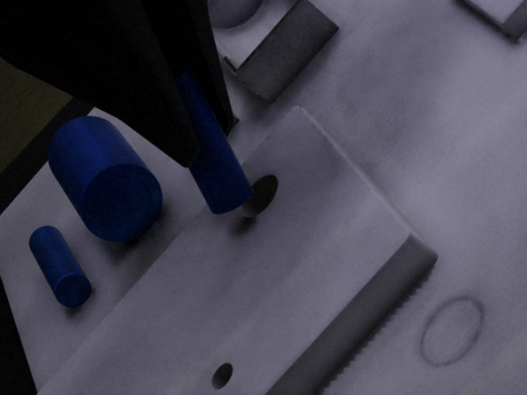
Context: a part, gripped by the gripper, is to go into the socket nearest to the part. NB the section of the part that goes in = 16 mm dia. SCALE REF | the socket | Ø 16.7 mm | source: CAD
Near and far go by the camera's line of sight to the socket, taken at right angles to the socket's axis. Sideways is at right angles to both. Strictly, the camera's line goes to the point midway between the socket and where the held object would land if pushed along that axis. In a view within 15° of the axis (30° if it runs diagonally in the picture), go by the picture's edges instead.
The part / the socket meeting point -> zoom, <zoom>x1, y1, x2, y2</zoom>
<zoom>120, 100, 310, 290</zoom>
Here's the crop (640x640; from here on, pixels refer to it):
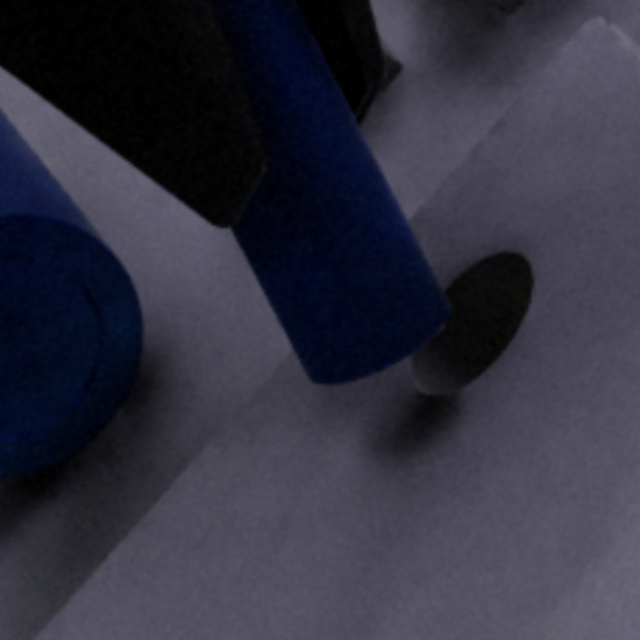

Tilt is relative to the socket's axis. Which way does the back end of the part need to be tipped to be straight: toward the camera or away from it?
The back end needs to be tipped toward the camera.

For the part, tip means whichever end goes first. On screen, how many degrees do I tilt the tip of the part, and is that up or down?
24°, up
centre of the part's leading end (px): (382, 346)
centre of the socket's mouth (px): (470, 322)
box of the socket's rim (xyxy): [410, 252, 530, 392]
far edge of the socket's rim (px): (437, 297)
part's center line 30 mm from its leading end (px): (248, 88)
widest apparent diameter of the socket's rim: 166 px
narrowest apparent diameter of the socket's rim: 83 px
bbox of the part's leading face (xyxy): [310, 305, 454, 388]
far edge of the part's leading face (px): (358, 335)
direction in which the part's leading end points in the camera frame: [0.44, 0.85, 0.28]
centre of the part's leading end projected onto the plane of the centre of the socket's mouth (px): (431, 384)
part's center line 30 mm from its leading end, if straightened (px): (168, 184)
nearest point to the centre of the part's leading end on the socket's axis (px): (421, 284)
